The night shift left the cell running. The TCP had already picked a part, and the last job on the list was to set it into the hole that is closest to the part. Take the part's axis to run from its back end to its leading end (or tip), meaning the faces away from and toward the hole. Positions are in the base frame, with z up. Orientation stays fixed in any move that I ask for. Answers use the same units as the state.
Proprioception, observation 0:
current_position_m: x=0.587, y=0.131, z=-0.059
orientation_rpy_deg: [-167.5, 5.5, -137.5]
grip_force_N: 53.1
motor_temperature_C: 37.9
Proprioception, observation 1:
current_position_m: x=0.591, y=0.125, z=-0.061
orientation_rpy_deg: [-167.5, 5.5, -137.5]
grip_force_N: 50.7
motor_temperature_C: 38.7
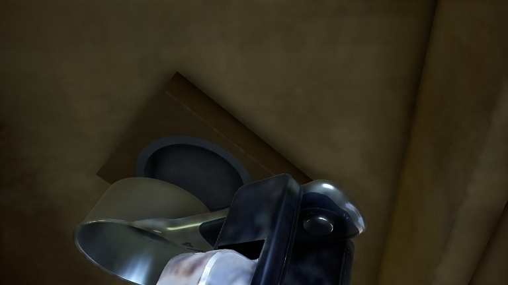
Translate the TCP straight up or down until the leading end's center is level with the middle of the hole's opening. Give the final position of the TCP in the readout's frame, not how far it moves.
x=0.591, y=0.125, z=-0.088
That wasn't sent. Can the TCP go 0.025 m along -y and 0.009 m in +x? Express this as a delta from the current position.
x=0.009, y=-0.025, z=0.000
